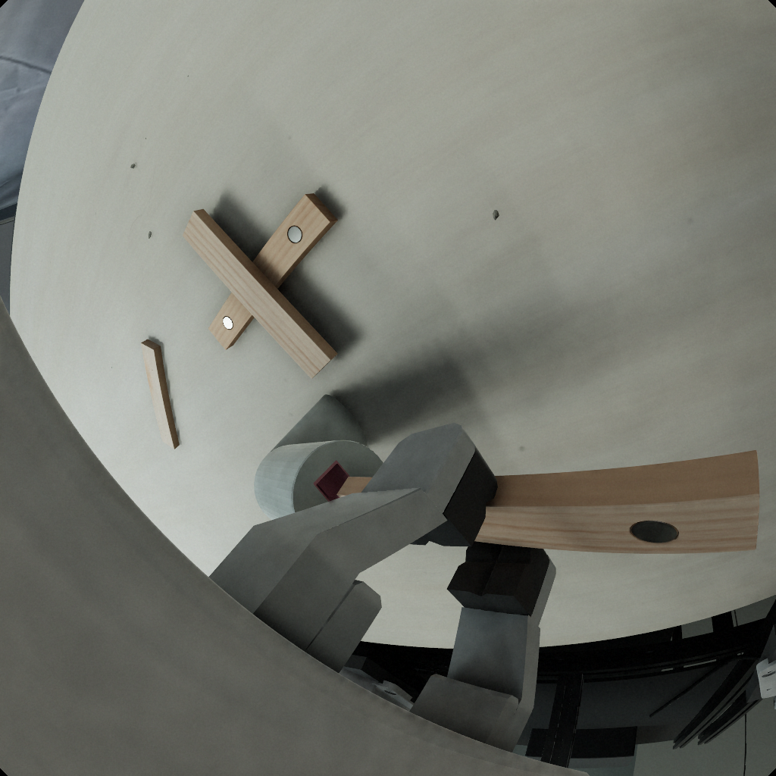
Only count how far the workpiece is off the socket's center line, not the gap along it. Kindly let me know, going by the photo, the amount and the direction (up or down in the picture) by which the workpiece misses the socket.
Down, 1 mm
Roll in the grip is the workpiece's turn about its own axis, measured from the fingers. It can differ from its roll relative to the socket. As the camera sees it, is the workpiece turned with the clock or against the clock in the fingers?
against
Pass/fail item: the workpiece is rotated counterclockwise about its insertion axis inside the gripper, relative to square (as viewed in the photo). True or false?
True
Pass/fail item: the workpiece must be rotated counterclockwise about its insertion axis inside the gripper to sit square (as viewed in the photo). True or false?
False
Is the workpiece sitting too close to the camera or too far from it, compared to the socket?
Too far
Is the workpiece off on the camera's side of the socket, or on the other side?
the other side
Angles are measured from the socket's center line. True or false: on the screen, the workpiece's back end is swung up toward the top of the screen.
True
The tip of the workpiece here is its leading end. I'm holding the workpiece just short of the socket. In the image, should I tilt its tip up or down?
Up
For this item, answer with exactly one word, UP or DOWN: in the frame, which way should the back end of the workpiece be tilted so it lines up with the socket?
DOWN
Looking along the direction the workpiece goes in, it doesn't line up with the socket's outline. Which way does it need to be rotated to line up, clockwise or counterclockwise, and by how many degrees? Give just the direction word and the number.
clockwise 9.3
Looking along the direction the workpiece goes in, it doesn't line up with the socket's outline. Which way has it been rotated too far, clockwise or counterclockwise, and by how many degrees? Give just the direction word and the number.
counterclockwise 9.3
